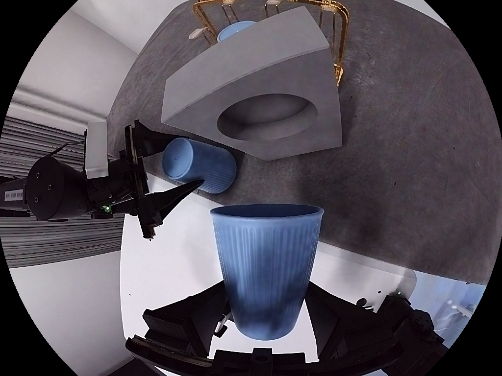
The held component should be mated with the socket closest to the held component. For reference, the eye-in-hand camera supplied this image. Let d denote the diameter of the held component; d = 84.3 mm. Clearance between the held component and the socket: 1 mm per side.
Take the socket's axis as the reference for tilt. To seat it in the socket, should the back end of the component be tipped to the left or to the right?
right
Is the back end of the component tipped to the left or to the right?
left
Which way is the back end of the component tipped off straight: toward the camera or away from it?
The back end is tipped away from the camera.
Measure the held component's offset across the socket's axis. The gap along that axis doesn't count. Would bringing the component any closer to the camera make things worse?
Yes
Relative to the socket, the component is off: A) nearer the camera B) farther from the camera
A
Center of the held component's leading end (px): (266, 208)
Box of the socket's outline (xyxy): [216, 93, 317, 140]
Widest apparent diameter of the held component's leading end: 114 px
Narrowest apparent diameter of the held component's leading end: 15 px
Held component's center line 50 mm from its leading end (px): (266, 269)
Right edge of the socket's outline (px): (316, 118)
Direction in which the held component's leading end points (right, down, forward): [-0.02, -1.00, 0.00]
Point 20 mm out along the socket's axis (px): (271, 144)
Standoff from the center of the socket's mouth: 71.1 mm
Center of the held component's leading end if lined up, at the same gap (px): (279, 206)
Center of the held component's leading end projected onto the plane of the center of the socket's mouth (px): (256, 120)
